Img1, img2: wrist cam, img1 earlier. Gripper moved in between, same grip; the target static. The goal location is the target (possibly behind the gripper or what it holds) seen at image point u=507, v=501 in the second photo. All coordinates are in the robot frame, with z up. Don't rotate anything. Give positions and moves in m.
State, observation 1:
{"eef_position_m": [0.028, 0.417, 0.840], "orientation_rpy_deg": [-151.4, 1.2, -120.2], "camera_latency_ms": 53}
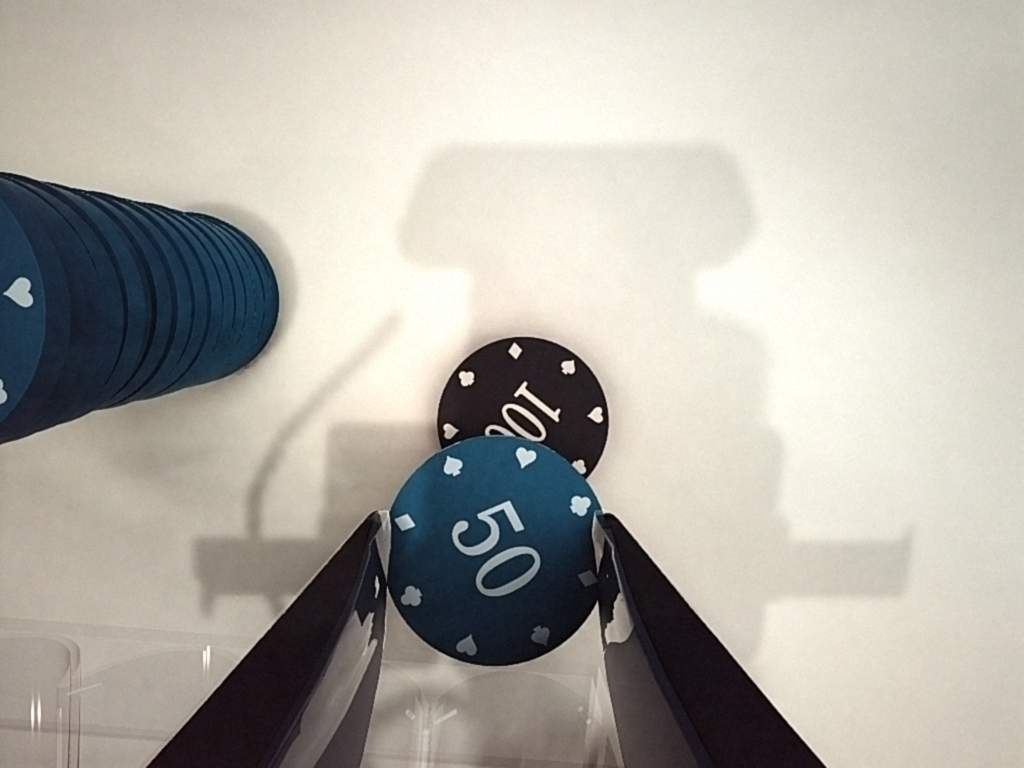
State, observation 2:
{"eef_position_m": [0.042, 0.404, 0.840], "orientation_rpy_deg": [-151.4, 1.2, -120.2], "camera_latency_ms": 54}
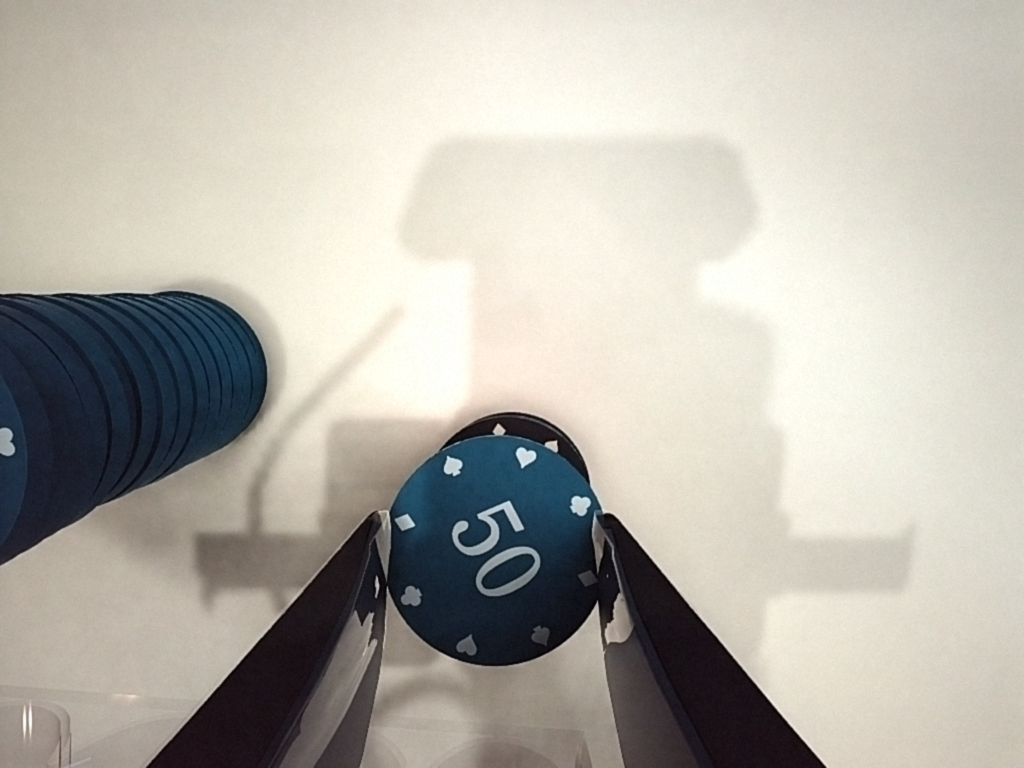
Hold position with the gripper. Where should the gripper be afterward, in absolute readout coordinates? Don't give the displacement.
[0.042, 0.404, 0.840]

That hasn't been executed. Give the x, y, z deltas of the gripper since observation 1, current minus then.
[0.014, -0.013, 0.000]
